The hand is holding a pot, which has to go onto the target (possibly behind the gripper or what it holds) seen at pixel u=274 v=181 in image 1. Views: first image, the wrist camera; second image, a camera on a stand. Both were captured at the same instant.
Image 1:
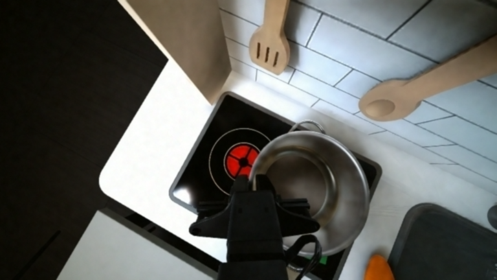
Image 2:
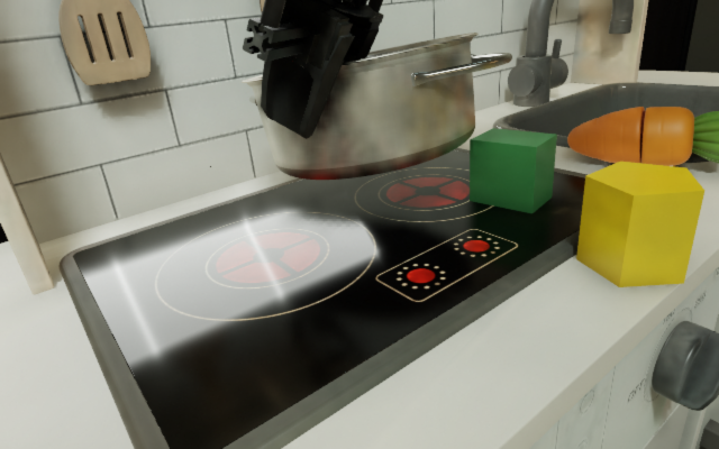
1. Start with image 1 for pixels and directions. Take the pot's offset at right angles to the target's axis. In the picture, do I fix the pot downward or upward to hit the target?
Fix it upward in the picture.

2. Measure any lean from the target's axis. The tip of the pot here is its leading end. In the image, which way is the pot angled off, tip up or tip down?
Tip down

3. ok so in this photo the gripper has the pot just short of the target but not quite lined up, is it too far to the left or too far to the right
too far to the right

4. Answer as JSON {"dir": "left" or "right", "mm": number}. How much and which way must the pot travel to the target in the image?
{"dir": "left", "mm": 22}
